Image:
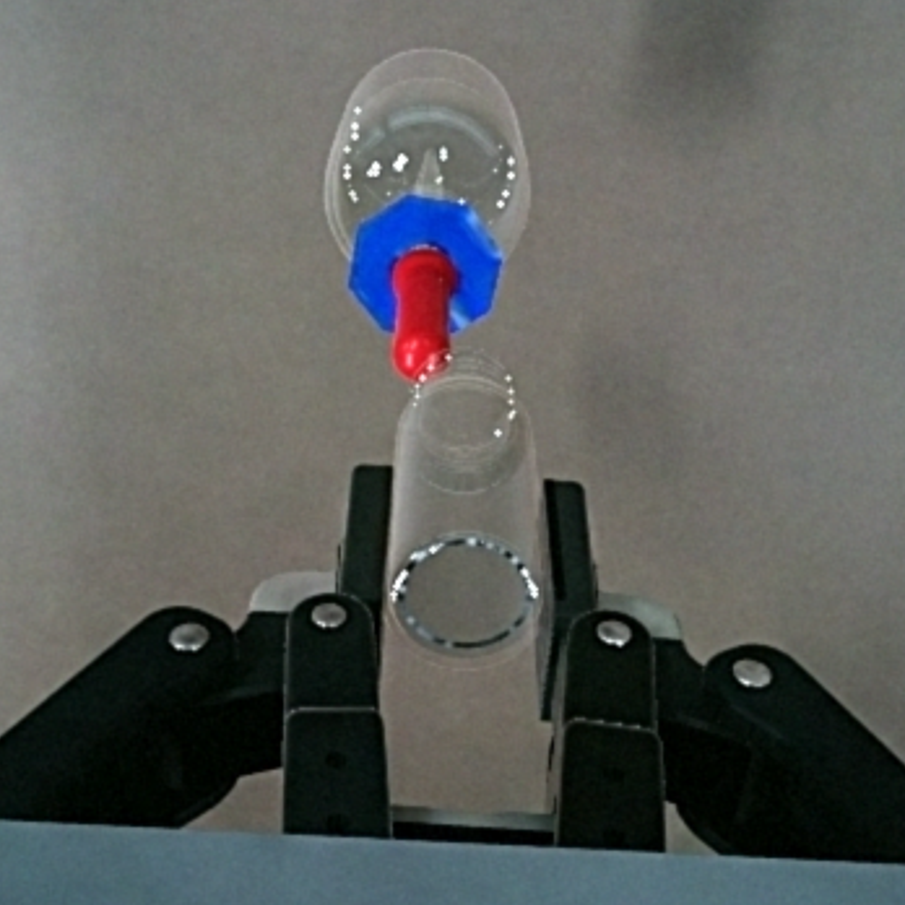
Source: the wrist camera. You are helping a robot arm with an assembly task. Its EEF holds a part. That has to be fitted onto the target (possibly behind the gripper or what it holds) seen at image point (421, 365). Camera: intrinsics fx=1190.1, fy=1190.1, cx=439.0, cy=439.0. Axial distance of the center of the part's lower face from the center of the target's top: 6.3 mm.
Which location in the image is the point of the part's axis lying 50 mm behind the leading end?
(464, 525)
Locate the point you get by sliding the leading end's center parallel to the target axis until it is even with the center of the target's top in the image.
(463, 380)
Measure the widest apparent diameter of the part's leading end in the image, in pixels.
111 px
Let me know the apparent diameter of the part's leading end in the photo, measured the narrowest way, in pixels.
99 px
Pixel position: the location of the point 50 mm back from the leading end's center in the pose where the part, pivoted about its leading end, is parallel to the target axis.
(466, 543)
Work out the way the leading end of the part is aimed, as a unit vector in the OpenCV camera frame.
[0.02, -0.48, 0.88]
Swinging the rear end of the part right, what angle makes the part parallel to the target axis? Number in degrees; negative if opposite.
0
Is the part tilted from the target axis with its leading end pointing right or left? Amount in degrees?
0 degrees
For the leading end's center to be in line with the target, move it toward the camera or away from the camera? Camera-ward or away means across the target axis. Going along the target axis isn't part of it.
Toward
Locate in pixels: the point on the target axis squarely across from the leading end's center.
(420, 380)
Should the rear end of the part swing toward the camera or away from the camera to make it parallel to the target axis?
Away
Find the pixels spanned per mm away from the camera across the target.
4.1
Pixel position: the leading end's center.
(464, 395)
